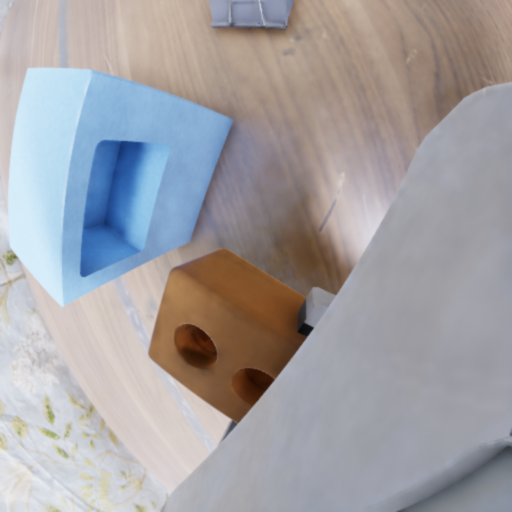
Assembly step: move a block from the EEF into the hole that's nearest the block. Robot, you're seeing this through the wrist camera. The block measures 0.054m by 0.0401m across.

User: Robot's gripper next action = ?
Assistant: Tilt the block's back end 4 deg up in the image and 3 deg farther from the camera, pivoting on its leading end. Move the block 21.3 mm up in the image and 28.4 mm closer to the camera. Then slide it straight in.
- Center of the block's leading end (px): (181, 300)
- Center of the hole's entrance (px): (124, 207)
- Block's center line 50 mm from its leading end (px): (271, 362)
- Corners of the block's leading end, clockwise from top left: (168, 266), (221, 245), (190, 321), (145, 354)
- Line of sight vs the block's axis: 69 deg
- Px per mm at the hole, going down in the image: 2.3
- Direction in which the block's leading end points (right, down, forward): [-0.83, -0.51, 0.22]
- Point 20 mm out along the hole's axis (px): (157, 227)
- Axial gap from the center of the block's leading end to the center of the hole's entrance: 35.3 mm
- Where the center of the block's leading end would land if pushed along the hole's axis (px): (128, 264)
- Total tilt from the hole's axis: 5 deg
